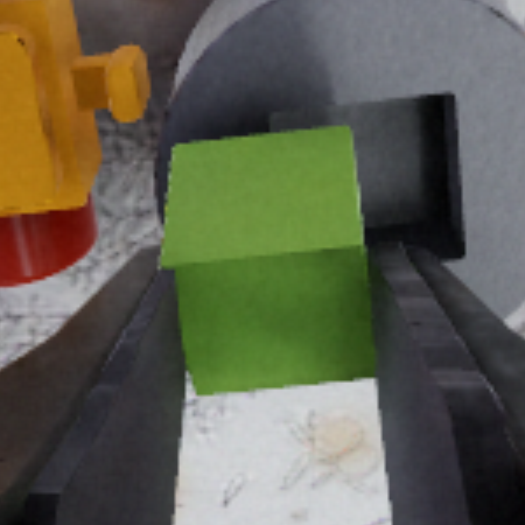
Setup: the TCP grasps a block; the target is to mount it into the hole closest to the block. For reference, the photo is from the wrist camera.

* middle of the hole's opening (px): (369, 188)
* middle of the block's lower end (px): (273, 200)
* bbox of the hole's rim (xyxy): [267, 91, 466, 279]
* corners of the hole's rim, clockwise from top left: (267, 113), (455, 91), (466, 259), (289, 279)
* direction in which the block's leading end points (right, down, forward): [-0.04, -0.62, 0.78]
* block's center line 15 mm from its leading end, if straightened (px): (272, 246)
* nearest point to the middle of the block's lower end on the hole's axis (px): (372, 200)
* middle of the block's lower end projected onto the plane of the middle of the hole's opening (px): (273, 188)

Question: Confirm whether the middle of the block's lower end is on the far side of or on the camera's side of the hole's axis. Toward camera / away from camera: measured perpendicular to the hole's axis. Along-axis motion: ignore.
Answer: camera's side

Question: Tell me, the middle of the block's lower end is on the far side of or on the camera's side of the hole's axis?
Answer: camera's side

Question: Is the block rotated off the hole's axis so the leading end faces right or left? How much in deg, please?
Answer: 1° right

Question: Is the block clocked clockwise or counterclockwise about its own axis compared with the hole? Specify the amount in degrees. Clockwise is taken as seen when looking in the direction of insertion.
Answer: 1° counterclockwise

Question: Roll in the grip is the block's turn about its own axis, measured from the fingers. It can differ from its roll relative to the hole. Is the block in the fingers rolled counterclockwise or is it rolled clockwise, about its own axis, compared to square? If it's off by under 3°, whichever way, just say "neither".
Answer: counterclockwise

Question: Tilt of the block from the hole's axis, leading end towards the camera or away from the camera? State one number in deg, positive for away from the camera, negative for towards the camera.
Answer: -16

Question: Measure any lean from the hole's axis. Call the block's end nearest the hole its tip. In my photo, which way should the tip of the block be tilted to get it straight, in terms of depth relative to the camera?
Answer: Away from the camera

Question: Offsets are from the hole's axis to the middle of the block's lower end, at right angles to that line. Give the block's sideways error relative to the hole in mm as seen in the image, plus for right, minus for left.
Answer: -14.4 mm

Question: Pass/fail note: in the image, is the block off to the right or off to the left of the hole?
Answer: Off to the left
